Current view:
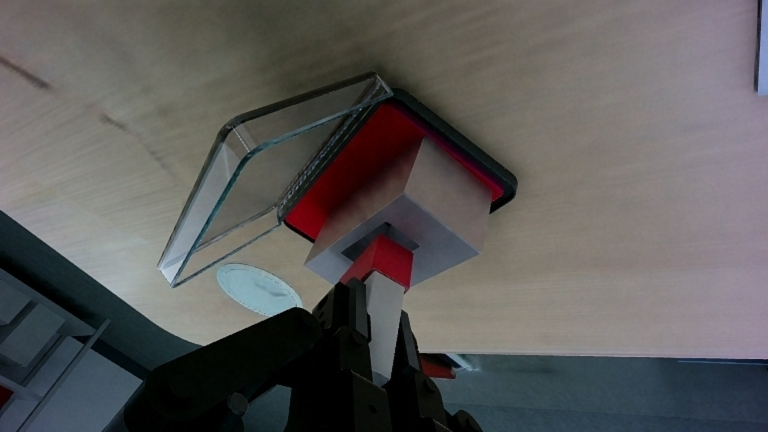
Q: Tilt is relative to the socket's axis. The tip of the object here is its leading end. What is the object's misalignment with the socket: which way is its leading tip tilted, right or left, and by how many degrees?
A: Left, 5.4 degrees

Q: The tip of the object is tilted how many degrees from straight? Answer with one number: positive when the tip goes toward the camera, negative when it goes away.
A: -13.3°

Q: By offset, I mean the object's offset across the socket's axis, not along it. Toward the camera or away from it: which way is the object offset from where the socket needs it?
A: Away

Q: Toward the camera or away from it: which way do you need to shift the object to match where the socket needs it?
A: Toward

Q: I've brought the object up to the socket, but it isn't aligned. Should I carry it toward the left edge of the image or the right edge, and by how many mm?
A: The left edge, 1 mm

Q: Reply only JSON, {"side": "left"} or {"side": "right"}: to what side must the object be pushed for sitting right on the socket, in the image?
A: {"side": "left"}

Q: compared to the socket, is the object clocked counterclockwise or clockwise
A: counterclockwise

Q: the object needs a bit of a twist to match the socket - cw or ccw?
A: cw

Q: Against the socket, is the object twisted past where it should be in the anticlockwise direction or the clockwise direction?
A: anticlockwise
